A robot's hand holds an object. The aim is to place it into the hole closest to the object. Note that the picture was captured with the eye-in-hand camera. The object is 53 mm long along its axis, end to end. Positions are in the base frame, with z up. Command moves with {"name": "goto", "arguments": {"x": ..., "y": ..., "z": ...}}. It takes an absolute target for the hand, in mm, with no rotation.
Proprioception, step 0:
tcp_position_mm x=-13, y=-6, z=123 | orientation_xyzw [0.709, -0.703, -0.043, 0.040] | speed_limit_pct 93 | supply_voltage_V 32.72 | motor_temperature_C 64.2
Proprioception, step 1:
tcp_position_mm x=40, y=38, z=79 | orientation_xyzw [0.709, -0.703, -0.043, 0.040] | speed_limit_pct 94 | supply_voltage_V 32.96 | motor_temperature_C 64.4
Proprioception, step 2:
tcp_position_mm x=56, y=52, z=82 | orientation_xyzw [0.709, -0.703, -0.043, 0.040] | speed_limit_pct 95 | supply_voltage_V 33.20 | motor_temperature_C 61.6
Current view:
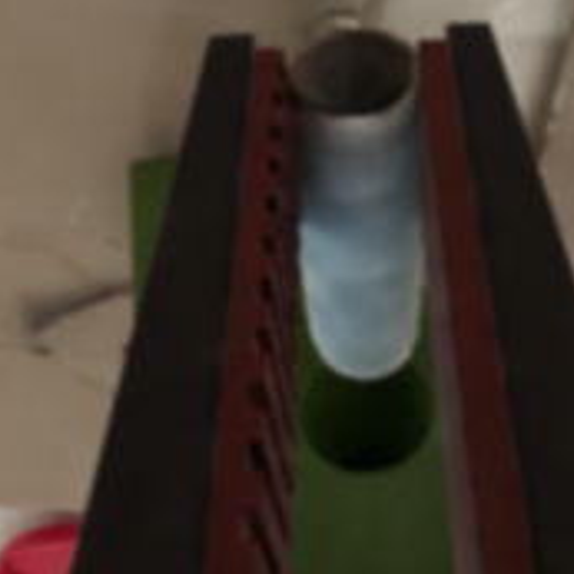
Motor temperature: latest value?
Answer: 61.6 C

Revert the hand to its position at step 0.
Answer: {"name": "goto", "arguments": {"x": -13, "y": -6, "z": 123}}
